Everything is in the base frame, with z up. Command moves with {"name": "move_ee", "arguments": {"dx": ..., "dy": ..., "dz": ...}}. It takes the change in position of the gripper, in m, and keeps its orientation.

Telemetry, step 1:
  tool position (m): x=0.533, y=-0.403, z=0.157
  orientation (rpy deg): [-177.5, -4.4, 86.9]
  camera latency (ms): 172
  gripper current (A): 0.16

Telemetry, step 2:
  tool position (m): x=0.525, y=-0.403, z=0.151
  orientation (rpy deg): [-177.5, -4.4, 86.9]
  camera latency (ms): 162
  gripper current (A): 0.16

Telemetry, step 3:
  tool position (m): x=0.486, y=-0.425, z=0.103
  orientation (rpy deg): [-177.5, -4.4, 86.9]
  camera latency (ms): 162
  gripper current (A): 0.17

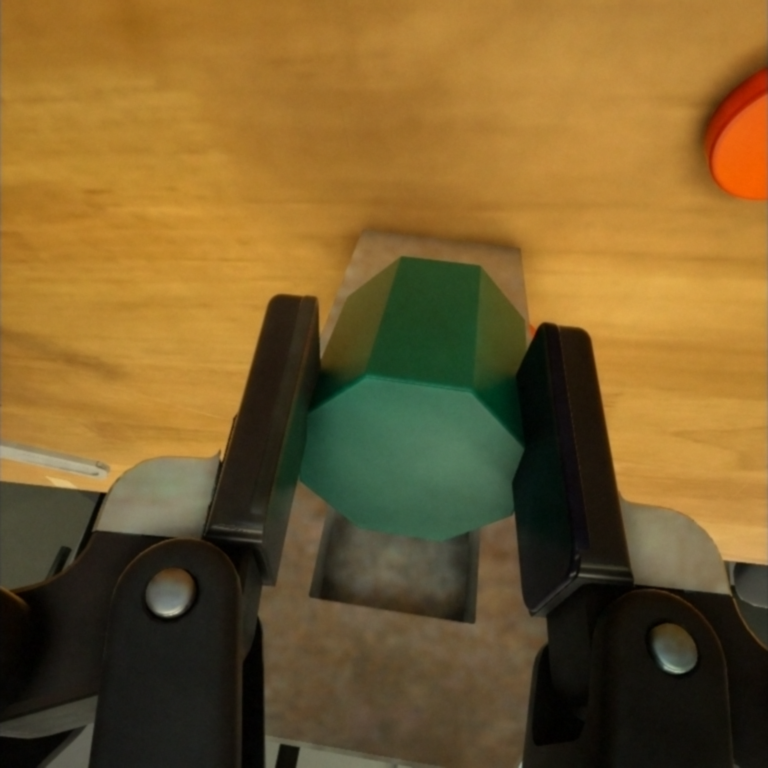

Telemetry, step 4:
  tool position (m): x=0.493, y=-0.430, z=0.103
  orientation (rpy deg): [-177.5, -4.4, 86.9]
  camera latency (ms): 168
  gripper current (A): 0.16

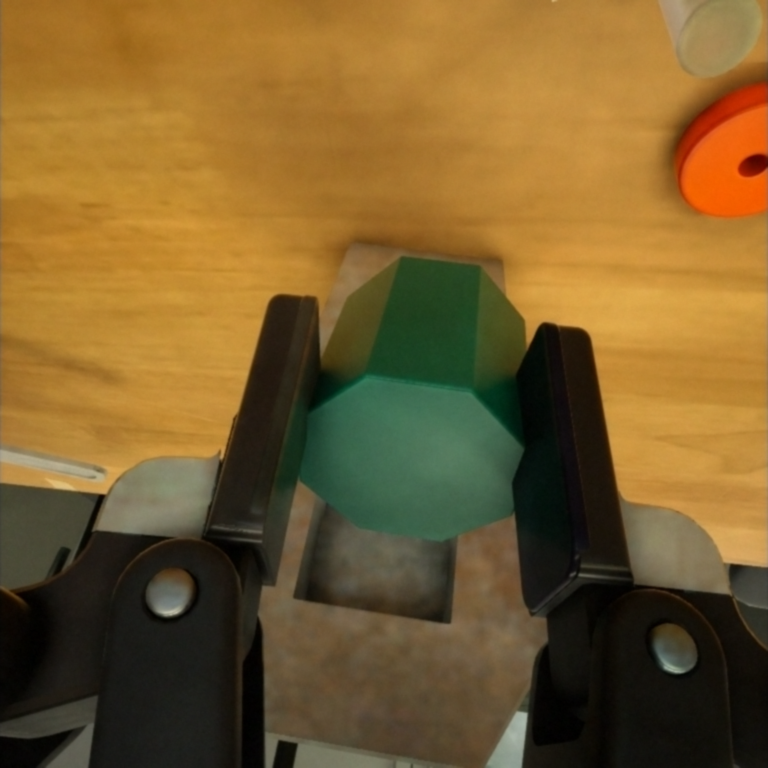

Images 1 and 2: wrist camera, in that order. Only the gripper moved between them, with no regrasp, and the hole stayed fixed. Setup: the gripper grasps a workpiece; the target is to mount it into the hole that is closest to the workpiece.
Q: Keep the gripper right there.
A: {"name": "move_ee", "arguments": {"dx": 0.000, "dy": 0.000, "dz": 0.000}}
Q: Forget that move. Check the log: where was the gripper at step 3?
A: x=0.486, y=-0.425, z=0.103
